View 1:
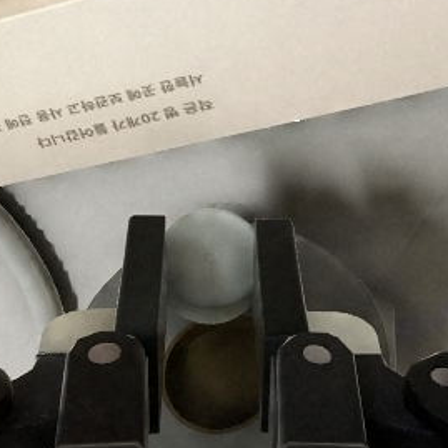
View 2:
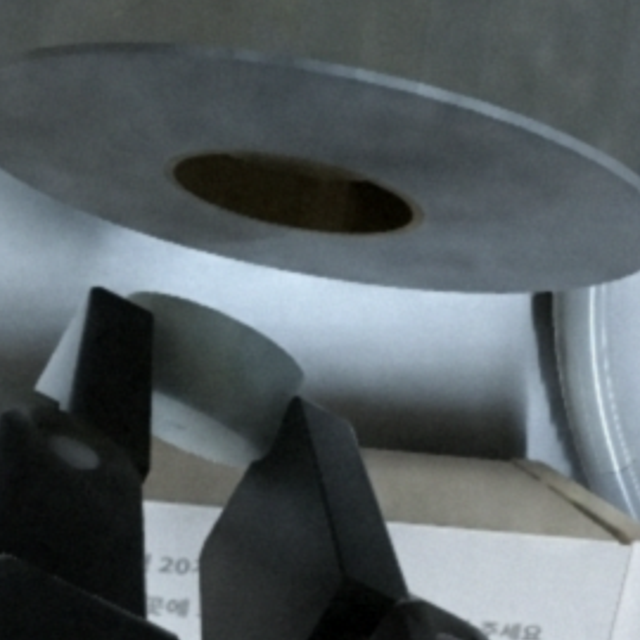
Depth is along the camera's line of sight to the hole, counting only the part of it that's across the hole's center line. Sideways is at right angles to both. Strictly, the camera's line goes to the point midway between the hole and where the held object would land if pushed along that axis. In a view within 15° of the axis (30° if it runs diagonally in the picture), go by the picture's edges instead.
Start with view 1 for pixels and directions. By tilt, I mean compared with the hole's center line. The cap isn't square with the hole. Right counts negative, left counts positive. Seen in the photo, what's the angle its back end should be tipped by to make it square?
9°
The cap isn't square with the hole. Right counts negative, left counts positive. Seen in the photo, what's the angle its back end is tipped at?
-9°
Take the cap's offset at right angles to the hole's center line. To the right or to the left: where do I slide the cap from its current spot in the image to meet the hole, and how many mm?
To the left, 8.5 mm
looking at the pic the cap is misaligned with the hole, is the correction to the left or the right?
to the left
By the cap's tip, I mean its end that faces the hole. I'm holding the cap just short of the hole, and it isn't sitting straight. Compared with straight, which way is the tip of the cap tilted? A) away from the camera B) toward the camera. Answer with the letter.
A
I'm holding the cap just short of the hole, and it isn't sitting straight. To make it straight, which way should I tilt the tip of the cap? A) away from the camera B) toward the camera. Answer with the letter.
B
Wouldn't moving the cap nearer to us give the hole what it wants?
Yes
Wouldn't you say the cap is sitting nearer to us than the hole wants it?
No
